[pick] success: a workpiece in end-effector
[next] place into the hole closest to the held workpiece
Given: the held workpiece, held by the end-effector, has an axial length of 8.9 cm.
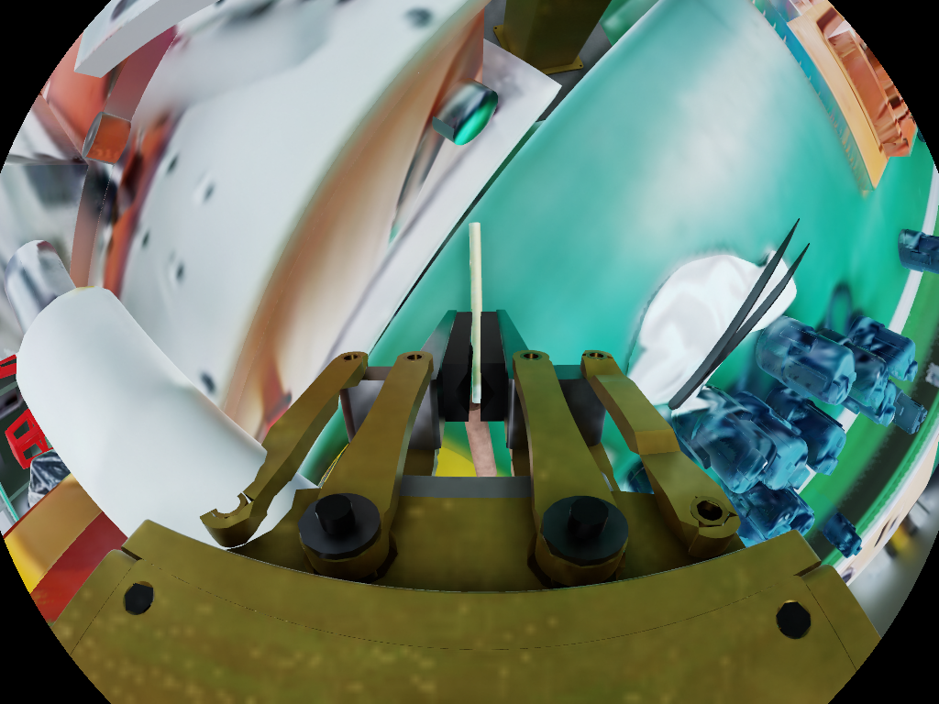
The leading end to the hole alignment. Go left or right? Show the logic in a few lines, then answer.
Leading end at (477, 401), hole at (472, 405)
Gap along the axis ≈ 0.7 mm
Pushed straight in, it lands at (478, 402)
Its miss has a component of 5.5 px right
Scale that way ≈ 1.96 px/mm
Offset = 5.5 / 1.96 = 2.8 mm
So: left
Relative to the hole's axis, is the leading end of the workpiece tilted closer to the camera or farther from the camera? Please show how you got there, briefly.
If it were straight, the workpiece would be seen about 63° from end-on
It's seen about 70° from end-on
Its tail end leans 70 - 63 = 7° farther from the camera, so its leading end points closer to the camera
So: closer
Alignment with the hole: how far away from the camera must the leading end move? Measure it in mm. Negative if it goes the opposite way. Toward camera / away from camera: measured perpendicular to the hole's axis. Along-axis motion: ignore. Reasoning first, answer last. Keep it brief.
Leading end at (477, 401), hole at (472, 405)
Gap along the axis ≈ 0.7 mm
Pushed straight in, it lands at (478, 402)
Its miss has a component of 1.5 px farther from the camera
Scale that way ≈ 0.9 px/mm
Offset = 1.5 / 0.9 = 1.7 mm
So: -1.7
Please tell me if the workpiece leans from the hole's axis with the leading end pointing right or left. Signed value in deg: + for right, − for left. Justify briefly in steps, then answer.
Leading end at (477, 401)
50 mm back along its center line: (476, 302)
If it were straight, that would be at (459, 306)
The difference has a component of 17.3 px right
At about 2.12 px/mm, that's 17.3 / 2.12 = 8.2 mm
Its tail end leans asin(8.2 / 50) = 9° that way, so its leading end points left
So: -9
